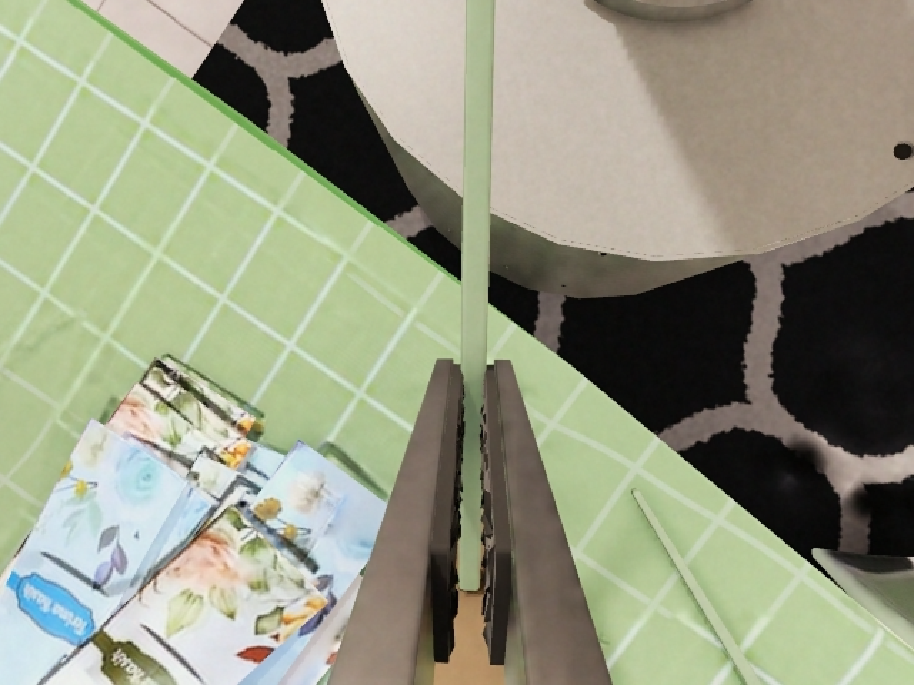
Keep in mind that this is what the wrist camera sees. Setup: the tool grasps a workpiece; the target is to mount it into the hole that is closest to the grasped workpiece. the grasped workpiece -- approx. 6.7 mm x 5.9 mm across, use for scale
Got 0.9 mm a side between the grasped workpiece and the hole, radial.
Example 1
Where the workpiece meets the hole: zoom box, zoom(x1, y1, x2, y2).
zoom(390, 480, 540, 630)
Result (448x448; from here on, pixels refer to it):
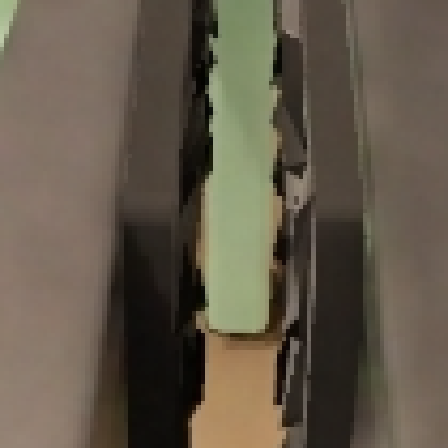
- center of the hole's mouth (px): [242, 299]
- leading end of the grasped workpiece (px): [237, 309]
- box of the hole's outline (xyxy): [203, 265, 280, 335]
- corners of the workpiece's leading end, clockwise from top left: [207, 282], [268, 284], [268, 338], [205, 336]
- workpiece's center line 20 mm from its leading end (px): [239, 187]
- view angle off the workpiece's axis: 31.9°
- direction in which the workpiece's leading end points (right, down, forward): [0.00, 0.89, 0.45]
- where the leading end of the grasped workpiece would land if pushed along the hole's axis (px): [239, 323]
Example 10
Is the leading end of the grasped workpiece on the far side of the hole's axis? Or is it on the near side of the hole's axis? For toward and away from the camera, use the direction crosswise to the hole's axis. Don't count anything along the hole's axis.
near side
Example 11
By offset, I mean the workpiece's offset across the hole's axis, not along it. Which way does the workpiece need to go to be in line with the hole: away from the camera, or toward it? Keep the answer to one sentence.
It needs to go away from the camera.
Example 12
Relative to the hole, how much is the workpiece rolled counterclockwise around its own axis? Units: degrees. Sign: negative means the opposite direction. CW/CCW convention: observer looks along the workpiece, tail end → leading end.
0.4
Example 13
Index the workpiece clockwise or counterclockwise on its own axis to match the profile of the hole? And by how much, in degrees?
clockwise, 0.4°
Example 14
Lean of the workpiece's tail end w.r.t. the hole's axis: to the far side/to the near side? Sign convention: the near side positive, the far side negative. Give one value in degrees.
-1.5
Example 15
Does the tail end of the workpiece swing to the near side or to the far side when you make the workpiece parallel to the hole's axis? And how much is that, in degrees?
near side, 1.5°
